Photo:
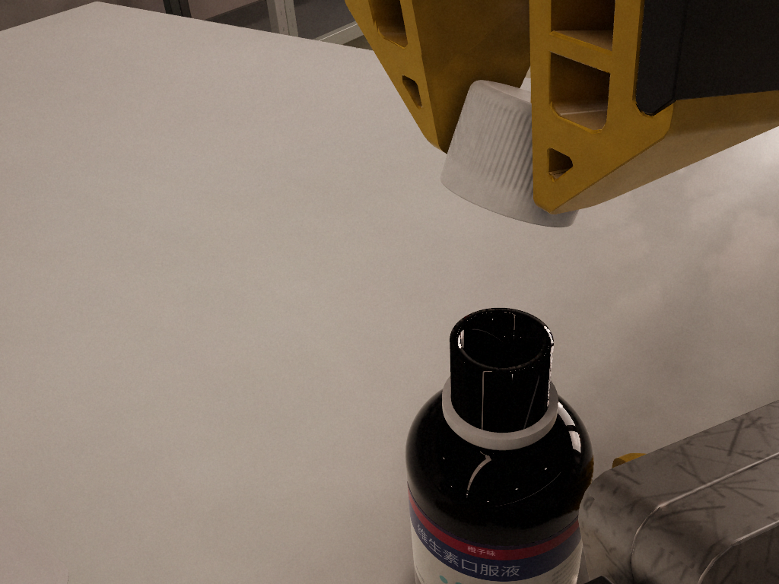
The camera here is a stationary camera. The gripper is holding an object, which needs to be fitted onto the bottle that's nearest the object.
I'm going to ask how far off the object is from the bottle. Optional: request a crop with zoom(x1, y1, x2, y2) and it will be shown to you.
zoom(360, 30, 720, 390)
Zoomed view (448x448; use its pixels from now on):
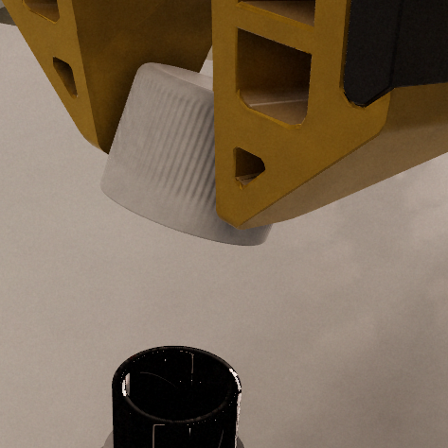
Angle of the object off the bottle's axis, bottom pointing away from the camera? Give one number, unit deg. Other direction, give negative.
-16
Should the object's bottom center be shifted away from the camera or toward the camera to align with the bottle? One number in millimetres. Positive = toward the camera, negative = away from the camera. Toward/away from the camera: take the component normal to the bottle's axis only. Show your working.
Bottom at [182, 210], bottle at [176, 384]
Gap along the axis ≈ 36.3 mm
Pushed straight on, it lands at [176, 386]
Its miss has a component of 1.4 px toward the camera
Scale that way ≈ 3.59 px/mm
Offset = 1.4 / 3.59 = 0.4 mm
Final answer: -0.4
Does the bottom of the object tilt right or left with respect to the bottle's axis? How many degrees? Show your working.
Bottom at [182, 210]
10 mm back along its center line: [204, 149]
If it were straight, that would be at [184, 152]
The difference has a component of 20.6 px right
At about 6.7 px/mm, that's 20.6 / 6.7 = 3.1 mm
Its top leans asin(3.1 / 10) = 18° that way, so its bottom points left
Final answer: 18° left
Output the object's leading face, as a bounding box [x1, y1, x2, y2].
[99, 178, 265, 246]
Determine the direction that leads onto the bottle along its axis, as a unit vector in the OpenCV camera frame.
[0.07, 0.80, 0.60]
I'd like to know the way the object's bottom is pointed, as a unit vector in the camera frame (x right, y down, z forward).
[-0.28, 0.88, 0.38]
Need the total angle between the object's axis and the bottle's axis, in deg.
24
